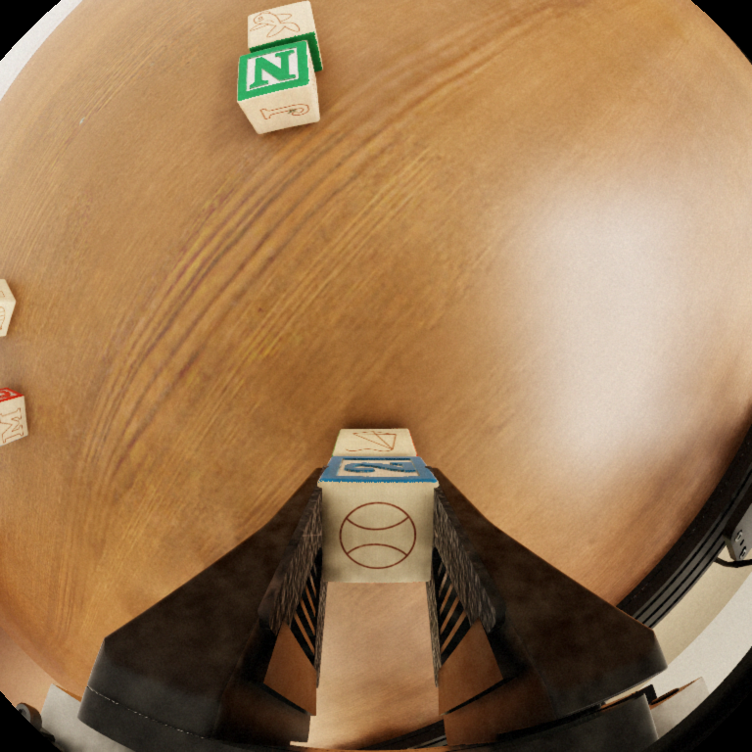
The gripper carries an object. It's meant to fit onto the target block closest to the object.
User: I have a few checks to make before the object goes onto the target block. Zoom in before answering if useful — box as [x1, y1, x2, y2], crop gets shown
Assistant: [210, 390, 430, 610]
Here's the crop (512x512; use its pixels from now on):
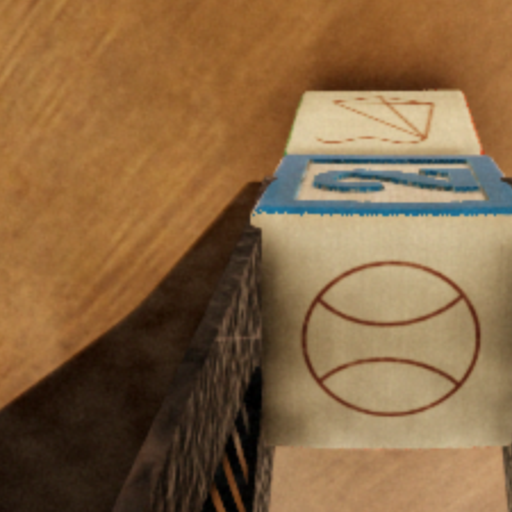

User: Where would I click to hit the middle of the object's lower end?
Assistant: (386, 253)

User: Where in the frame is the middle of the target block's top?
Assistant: (384, 239)

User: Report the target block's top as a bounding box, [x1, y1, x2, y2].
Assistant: [281, 148, 484, 318]

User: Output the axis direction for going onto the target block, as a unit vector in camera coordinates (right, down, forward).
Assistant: [-0.01, -0.15, 0.99]

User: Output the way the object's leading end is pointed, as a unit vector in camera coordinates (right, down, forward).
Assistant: [-0.02, 0.03, 1.00]

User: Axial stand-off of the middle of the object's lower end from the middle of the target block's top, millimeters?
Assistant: 7.4 mm

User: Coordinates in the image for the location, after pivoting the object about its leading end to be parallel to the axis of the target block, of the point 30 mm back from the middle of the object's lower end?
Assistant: (388, 382)

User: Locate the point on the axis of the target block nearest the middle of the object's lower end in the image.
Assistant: (384, 263)

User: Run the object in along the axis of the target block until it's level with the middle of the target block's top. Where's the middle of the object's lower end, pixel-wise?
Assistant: (386, 230)

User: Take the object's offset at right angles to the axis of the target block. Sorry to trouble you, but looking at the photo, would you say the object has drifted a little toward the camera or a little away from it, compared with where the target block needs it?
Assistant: toward

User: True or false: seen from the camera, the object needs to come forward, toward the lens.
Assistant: False

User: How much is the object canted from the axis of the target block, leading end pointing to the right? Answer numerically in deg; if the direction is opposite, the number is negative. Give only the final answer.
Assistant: -1

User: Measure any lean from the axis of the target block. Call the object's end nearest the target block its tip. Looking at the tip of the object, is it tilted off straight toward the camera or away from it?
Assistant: Away

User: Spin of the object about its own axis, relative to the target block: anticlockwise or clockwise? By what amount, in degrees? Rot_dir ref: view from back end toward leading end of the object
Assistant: clockwise, 1°

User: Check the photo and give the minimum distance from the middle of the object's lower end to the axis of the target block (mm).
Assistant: 1.8 mm

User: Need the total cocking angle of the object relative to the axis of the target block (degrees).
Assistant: 10°
